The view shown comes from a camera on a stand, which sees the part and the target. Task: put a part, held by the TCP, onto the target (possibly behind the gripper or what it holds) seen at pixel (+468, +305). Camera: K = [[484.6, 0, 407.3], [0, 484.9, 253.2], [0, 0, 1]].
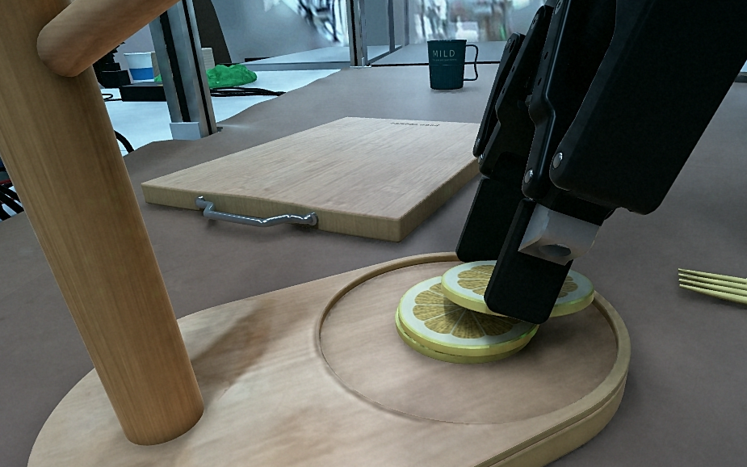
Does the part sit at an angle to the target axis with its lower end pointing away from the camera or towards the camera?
Towards
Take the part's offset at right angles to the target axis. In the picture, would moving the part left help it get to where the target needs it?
Yes
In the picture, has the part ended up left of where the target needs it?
No
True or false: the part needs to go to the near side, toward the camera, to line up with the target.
False
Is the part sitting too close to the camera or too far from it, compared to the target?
Too close
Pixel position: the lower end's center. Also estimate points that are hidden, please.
(514, 289)
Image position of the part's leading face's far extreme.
(513, 268)
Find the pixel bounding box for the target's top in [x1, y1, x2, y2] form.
[397, 273, 540, 347]
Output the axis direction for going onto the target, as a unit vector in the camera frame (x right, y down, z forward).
[0.03, 0.90, 0.42]
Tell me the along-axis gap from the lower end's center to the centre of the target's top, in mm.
10.0
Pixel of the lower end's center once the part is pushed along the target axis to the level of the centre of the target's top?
(513, 311)
